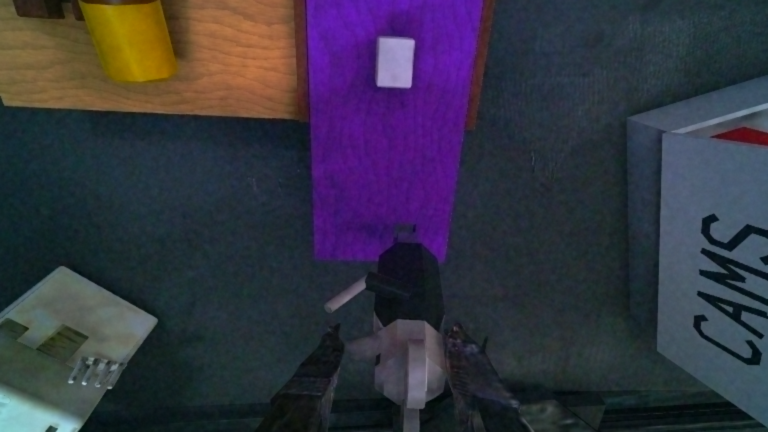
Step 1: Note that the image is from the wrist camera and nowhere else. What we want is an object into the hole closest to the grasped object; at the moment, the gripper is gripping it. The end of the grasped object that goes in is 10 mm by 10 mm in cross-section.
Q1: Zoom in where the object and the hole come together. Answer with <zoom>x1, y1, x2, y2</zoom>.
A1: <zoom>350, 190, 460, 300</zoom>
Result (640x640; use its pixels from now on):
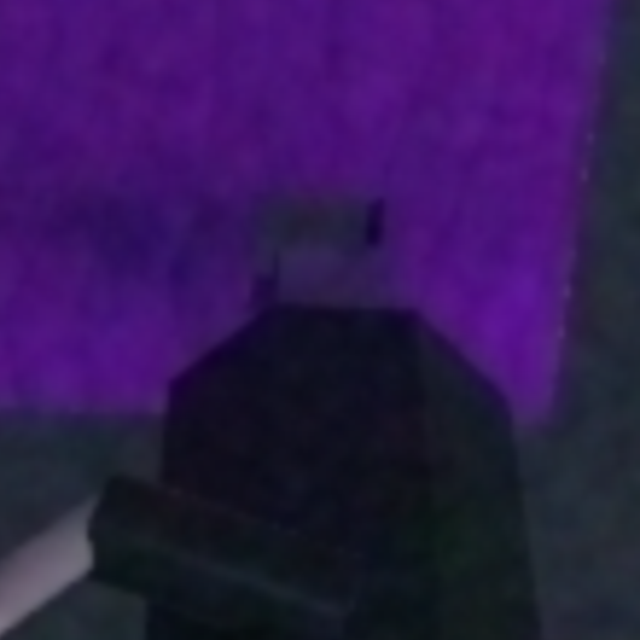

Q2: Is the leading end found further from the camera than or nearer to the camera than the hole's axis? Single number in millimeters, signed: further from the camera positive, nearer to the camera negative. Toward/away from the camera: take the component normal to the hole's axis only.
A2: -4.5

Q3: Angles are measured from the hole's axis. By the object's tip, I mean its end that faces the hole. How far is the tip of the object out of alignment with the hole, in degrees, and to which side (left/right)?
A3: 5 degrees, right

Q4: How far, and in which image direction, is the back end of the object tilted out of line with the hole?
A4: 5° to the left

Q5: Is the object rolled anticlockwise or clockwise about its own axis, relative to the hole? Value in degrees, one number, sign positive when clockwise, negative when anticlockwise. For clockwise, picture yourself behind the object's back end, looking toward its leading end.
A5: -2

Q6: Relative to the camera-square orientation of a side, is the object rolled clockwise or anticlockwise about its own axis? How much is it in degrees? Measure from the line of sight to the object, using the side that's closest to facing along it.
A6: clockwise, 4 deg

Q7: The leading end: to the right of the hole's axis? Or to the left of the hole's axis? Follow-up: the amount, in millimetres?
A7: right, 1.2 mm

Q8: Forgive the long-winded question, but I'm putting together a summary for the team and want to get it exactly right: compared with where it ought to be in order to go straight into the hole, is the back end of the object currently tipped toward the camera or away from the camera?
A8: Away

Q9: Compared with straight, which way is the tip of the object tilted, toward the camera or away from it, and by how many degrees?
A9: Toward the camera, 2°

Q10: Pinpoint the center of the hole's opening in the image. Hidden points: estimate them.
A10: (313, 255)

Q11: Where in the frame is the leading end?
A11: (330, 276)

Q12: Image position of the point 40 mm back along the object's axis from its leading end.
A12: (336, 581)

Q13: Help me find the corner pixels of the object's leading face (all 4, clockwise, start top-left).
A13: (286, 235), (380, 239), (373, 317), (281, 313)

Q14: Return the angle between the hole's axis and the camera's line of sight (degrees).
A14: 30 deg

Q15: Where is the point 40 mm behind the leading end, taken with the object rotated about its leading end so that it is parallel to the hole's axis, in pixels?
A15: (381, 557)
